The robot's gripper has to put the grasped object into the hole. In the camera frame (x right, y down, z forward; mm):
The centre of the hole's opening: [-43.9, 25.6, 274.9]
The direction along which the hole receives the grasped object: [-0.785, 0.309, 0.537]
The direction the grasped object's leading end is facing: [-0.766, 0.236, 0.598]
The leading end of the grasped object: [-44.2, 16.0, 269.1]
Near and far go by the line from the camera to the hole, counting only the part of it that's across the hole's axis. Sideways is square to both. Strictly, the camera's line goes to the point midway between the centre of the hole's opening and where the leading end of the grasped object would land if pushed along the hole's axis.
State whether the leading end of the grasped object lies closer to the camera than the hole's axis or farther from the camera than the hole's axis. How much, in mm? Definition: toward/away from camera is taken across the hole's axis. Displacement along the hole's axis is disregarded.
closer, 3.3 mm

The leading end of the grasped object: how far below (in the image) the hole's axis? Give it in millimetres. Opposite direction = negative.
-8.9

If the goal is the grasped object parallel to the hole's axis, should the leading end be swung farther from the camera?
no

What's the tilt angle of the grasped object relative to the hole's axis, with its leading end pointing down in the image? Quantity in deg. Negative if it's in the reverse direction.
-4
